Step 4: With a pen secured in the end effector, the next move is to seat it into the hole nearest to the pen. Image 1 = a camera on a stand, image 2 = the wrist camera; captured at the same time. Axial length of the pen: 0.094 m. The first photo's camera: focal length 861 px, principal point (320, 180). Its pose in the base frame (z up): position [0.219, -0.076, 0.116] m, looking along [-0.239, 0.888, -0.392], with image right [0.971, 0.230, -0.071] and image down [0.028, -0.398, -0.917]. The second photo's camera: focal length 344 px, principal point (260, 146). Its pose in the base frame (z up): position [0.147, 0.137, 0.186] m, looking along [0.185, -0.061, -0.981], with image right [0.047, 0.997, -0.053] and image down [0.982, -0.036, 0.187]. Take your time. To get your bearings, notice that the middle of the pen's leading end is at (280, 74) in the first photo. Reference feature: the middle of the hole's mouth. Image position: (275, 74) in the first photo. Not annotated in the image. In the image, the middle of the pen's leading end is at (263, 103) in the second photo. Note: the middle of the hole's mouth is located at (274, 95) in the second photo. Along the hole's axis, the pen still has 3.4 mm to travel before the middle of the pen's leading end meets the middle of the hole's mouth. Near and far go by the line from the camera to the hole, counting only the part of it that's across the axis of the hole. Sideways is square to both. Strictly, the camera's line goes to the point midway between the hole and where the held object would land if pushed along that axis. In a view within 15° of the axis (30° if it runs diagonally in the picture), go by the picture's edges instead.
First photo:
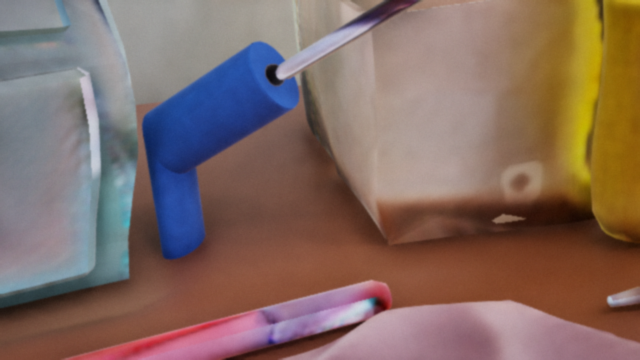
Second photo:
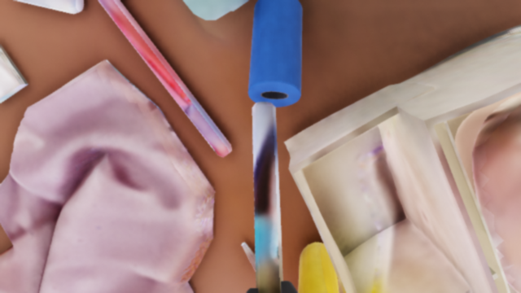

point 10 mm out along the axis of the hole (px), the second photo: (273, 119)

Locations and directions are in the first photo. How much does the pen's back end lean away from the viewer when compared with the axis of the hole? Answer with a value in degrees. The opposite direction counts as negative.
+4

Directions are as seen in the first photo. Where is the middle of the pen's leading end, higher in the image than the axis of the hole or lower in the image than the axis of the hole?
lower
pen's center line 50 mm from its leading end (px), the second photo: (267, 238)
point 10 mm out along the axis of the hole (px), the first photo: (304, 56)
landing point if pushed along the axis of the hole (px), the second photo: (264, 95)
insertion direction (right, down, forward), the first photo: [-0.78, 0.42, 0.46]

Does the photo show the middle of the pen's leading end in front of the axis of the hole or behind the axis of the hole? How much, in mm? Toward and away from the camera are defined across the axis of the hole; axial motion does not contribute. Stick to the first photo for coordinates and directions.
in front, 4.0 mm

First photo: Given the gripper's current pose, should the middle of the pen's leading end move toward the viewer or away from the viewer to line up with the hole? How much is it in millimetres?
away, 4.0 mm
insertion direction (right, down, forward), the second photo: [0.05, -0.94, 0.34]
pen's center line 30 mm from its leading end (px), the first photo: (376, 14)
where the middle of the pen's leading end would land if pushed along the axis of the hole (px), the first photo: (270, 80)
